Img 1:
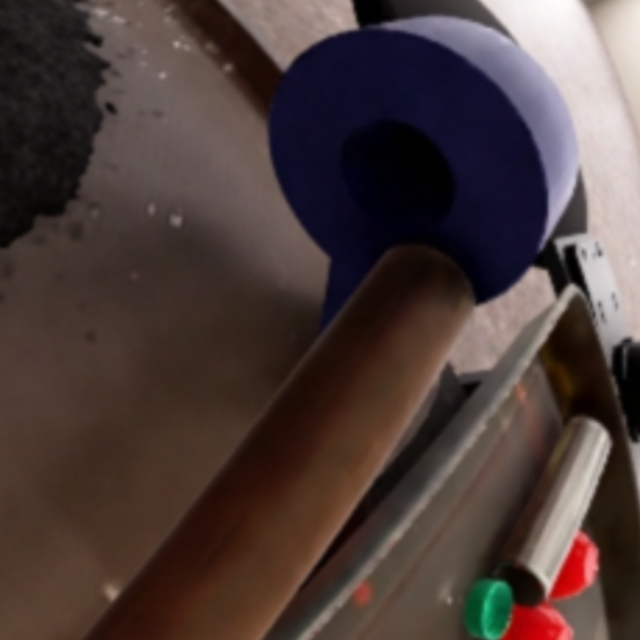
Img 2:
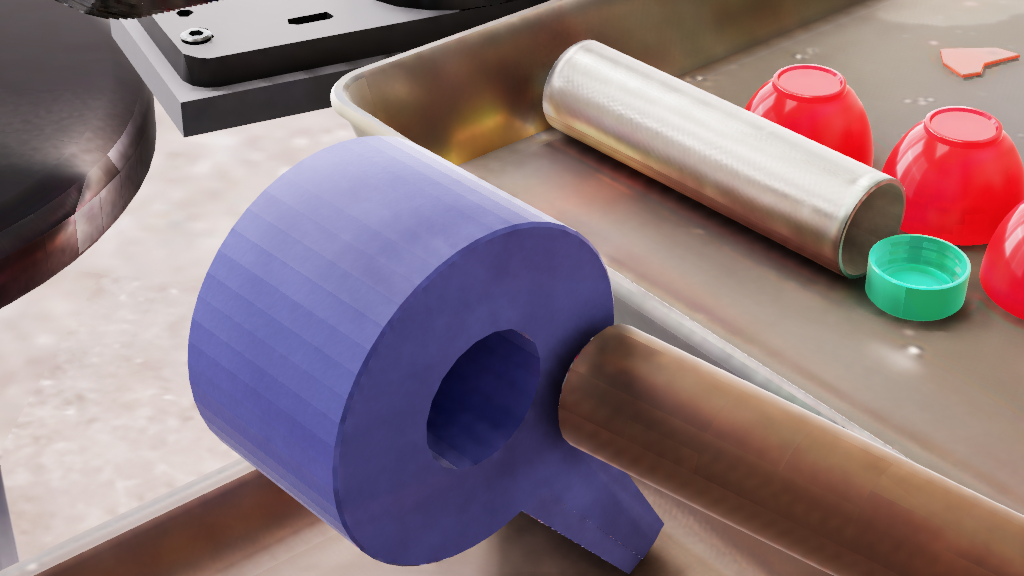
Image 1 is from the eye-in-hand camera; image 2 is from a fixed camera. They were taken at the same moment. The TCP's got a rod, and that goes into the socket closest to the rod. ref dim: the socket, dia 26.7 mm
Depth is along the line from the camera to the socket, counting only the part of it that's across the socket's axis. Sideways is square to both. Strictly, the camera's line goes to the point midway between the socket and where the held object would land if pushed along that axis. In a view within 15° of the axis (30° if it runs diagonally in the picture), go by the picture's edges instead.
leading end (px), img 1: x=426, y=287
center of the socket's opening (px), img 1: x=395, y=178
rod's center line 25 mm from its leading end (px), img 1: x=385, y=349
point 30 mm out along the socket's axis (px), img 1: x=325, y=229
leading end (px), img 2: x=594, y=382
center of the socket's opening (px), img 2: x=484, y=399
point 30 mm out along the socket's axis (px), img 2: x=612, y=483
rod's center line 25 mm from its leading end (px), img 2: x=706, y=436
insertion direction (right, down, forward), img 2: [-0.69, -0.41, 0.59]
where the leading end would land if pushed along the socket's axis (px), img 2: x=581, y=374
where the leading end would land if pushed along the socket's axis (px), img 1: x=432, y=281
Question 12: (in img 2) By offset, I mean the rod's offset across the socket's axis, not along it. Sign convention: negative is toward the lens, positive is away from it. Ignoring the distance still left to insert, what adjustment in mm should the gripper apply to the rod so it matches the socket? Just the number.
-21.7
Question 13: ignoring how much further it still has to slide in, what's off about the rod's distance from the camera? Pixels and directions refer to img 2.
it's too far
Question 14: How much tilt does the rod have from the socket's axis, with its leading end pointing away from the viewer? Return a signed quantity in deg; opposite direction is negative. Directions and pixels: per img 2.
-1.2
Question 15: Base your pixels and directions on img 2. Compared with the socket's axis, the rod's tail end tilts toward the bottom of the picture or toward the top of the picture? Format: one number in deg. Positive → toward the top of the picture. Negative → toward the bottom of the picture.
4.7
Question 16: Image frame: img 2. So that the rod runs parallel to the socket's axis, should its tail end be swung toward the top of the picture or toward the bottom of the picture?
down
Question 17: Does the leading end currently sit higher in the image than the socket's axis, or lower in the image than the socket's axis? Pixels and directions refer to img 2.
higher
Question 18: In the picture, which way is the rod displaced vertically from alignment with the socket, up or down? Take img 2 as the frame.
Up
